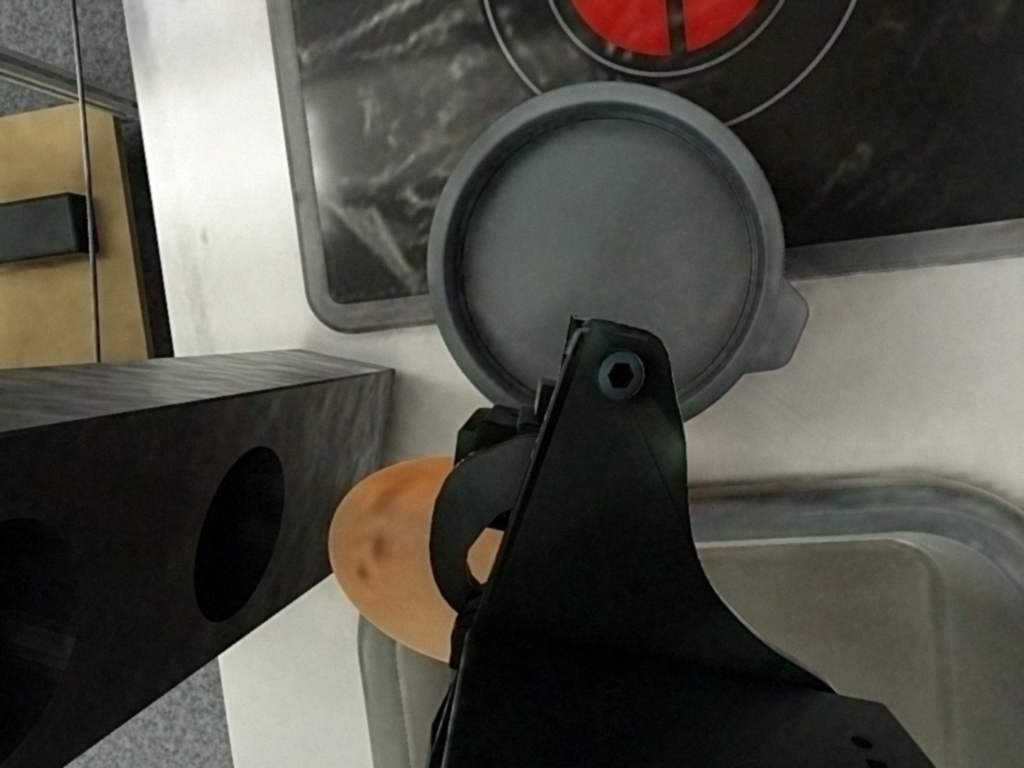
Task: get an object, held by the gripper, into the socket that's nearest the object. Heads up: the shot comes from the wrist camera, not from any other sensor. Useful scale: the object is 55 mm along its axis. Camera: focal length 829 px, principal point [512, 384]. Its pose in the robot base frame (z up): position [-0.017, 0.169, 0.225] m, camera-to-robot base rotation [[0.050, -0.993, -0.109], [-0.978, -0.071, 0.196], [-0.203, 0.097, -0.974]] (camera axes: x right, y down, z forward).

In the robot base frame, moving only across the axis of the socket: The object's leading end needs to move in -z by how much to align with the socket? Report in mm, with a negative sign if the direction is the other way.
-2
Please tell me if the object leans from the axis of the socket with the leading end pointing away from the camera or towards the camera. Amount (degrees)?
6° towards
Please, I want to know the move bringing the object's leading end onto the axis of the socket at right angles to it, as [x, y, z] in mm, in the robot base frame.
[-5.3, 0.7, 1.9]
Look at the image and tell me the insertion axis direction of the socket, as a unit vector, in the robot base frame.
[0.13, 0.99, 0.00]
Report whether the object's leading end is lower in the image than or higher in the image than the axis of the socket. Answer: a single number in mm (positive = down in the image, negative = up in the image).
-6
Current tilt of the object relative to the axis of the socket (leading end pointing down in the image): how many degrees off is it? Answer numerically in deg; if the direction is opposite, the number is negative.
-1
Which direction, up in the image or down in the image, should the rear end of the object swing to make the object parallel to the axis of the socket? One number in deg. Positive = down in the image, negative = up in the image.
-1
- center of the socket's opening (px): [243, 533]
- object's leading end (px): [333, 523]
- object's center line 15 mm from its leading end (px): [410, 544]
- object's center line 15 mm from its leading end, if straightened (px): [409, 542]
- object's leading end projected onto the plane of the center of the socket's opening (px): [252, 503]
